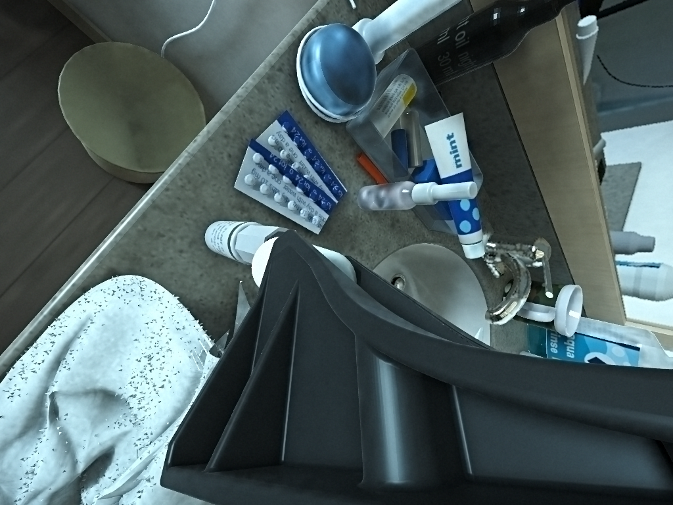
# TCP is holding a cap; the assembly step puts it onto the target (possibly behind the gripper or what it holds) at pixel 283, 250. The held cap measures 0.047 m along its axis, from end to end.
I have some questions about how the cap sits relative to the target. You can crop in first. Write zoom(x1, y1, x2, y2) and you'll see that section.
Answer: zoom(190, 200, 330, 340)
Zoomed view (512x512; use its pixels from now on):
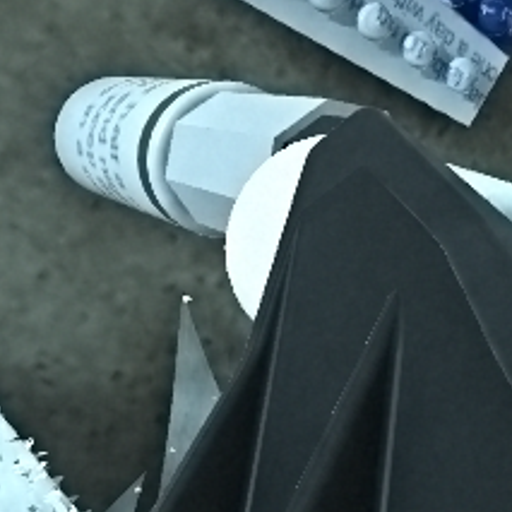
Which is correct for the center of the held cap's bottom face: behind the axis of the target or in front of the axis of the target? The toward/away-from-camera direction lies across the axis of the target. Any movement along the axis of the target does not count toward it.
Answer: in front
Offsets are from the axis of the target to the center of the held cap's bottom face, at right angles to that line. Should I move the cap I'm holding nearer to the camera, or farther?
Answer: I should move it farther.
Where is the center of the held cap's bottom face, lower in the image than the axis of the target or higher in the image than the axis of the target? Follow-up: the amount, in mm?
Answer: 8 mm lower
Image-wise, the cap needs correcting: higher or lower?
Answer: Higher
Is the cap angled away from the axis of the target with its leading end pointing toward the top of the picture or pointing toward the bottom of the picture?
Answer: up
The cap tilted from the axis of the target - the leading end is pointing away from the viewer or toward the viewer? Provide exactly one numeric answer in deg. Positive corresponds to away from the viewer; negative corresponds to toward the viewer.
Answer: 0.7
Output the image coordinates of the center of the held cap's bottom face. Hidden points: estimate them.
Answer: (327, 237)
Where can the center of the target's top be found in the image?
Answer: (343, 184)
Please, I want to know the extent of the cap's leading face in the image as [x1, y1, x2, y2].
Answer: [221, 133, 421, 339]
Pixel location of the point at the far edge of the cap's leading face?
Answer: (415, 259)
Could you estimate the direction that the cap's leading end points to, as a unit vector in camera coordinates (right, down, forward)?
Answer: [-0.56, -0.18, 0.81]
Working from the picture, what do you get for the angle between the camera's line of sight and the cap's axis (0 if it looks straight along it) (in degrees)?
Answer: 26.2
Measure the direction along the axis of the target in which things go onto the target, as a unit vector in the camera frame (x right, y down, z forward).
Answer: [-0.59, -0.10, 0.80]
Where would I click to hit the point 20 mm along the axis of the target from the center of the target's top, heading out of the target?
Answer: (413, 199)
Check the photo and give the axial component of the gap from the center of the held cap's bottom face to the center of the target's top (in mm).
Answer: 3
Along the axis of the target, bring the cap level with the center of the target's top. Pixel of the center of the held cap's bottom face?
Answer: (319, 235)
